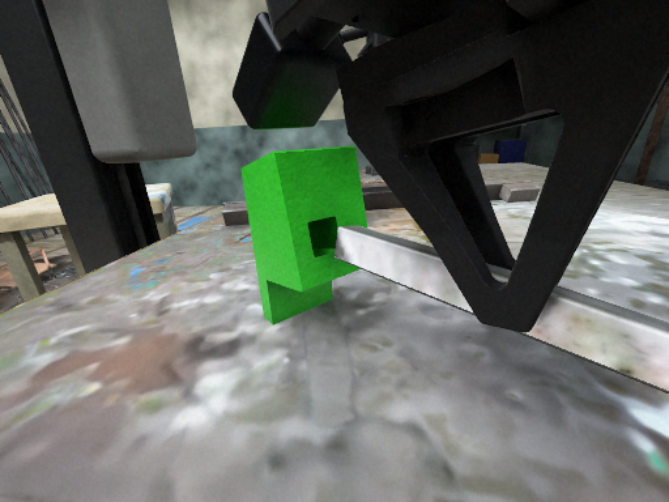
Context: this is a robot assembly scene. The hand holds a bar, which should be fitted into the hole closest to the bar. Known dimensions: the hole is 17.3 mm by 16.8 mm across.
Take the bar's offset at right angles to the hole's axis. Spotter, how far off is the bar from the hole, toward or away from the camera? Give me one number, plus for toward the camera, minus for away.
-6 mm
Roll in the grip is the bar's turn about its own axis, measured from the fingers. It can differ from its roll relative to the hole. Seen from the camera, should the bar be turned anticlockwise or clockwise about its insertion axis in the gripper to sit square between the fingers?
Anticlockwise
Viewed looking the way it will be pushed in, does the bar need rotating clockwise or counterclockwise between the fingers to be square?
counterclockwise
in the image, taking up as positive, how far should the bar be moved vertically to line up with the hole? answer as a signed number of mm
+2 mm
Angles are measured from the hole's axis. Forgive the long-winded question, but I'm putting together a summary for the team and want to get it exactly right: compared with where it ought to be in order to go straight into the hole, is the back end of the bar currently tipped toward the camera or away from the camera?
Away
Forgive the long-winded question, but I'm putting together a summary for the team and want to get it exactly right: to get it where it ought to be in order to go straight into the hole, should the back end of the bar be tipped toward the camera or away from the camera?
Toward
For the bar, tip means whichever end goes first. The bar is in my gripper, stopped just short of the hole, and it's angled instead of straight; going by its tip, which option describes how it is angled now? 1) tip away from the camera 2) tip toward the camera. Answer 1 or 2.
2
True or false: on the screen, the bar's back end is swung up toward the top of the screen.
False
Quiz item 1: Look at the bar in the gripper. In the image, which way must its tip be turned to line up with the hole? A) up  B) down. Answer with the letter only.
B
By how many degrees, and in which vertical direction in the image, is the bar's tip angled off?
14° up
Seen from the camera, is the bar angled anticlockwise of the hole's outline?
No
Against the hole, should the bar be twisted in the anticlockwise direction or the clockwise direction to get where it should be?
anticlockwise
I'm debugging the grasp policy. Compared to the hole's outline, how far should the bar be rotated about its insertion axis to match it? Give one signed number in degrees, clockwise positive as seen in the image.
-11°
